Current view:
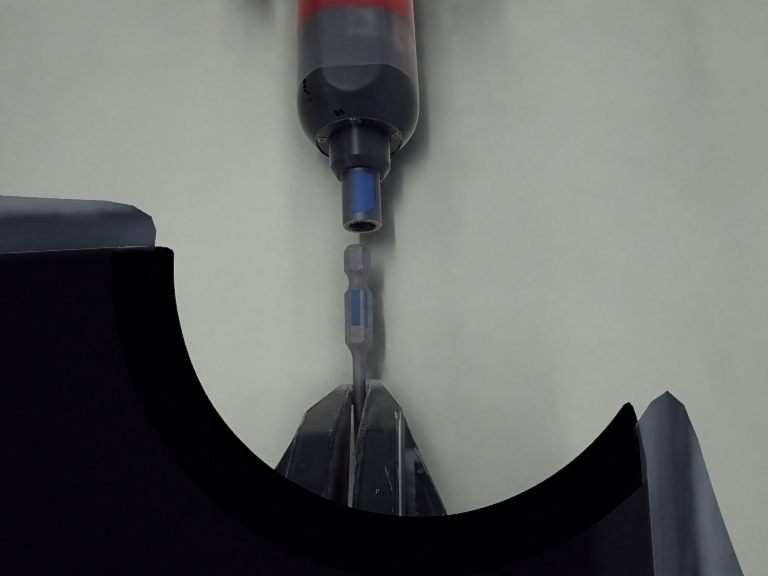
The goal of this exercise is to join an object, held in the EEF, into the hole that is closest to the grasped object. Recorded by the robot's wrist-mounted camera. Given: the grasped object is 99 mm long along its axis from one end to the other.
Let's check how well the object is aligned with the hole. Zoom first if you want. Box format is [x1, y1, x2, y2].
[270, 150, 480, 360]
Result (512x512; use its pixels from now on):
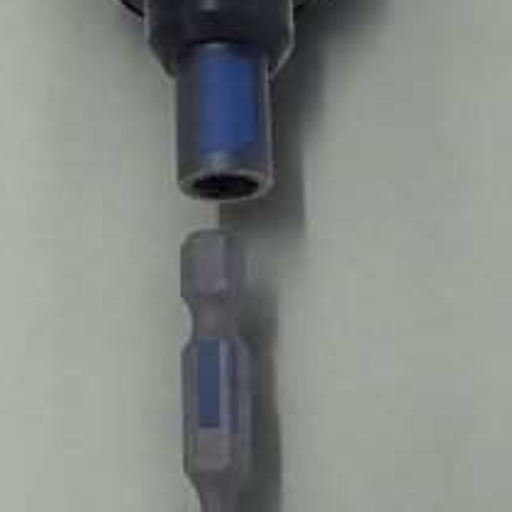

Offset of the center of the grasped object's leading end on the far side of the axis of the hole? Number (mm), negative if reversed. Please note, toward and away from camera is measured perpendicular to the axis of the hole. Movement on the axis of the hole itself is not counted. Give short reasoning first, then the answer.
Leading end at [212, 236], hole at [225, 187]
Gap along the axis ≈ 4.9 mm
Pushed straight in, it lands at [210, 193]
Its miss has a component of 5.7 px away from the camera
Scale that way ≈ 3.17 px/mm
Offset = 5.7 / 3.17 = 1.8 mm
So: 1.8
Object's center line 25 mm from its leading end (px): [216, 465]
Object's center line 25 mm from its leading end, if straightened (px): [219, 465]
